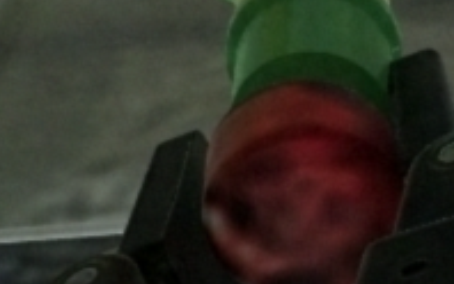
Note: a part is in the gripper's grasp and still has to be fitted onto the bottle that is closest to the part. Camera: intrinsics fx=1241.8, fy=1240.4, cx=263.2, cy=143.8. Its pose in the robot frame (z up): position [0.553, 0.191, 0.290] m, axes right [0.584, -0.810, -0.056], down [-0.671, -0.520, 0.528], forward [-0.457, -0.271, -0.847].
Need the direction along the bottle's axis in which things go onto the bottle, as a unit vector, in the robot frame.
[0.00, 0.00, -1.00]
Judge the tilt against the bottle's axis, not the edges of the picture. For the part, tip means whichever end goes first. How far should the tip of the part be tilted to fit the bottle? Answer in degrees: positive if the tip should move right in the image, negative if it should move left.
+4.5°
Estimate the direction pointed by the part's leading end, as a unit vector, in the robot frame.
[-0.08, 0.04, -1.00]
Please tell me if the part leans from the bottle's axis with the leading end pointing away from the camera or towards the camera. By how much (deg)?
Away, 2.4°
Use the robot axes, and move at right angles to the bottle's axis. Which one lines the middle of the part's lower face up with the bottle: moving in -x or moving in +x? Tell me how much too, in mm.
+x, 2.0 mm
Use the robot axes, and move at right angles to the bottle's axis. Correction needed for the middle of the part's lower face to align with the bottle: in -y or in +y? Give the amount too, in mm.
+y, 0.3 mm
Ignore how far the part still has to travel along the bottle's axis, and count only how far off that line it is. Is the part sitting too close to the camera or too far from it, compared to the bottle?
Too far
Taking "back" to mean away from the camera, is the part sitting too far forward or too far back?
too far back
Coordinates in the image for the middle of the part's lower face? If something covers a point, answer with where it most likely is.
(302, 165)
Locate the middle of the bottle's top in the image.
(311, 124)
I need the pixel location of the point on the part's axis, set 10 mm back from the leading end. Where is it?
(306, 208)
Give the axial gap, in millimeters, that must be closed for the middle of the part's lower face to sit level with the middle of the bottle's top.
7.2 mm
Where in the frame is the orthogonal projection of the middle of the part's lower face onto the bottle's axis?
(310, 153)
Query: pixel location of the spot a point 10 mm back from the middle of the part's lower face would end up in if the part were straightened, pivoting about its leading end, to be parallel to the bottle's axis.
(300, 210)
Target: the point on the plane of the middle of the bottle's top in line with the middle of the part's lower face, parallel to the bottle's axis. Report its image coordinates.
(304, 135)
